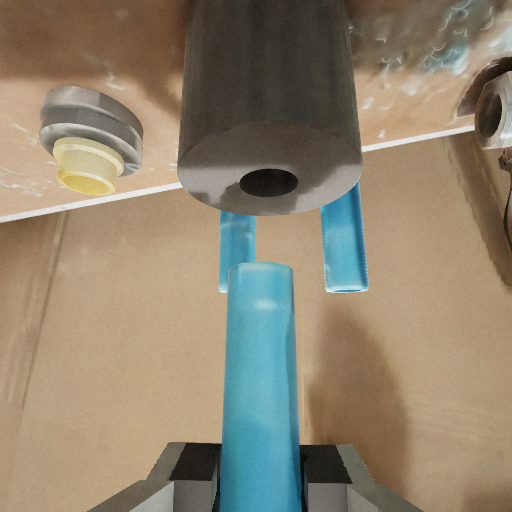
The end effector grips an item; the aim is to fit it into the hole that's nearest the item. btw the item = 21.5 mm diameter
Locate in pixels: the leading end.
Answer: [260, 270]
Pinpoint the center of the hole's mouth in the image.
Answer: [268, 184]
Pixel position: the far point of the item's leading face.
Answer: [261, 277]
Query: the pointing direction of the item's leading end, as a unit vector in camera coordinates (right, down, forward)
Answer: [0.01, -0.95, 0.31]
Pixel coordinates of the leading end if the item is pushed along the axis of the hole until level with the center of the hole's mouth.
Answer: [259, 176]
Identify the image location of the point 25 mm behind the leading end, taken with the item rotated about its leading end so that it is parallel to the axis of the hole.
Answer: [261, 349]
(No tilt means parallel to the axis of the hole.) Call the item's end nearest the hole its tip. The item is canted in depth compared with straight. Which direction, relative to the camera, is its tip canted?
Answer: Away from the camera
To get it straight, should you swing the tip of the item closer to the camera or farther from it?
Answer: closer
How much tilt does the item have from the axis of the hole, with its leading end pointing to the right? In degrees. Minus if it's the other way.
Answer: 0
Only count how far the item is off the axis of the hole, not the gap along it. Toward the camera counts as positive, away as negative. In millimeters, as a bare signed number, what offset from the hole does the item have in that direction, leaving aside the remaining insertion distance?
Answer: 5.8
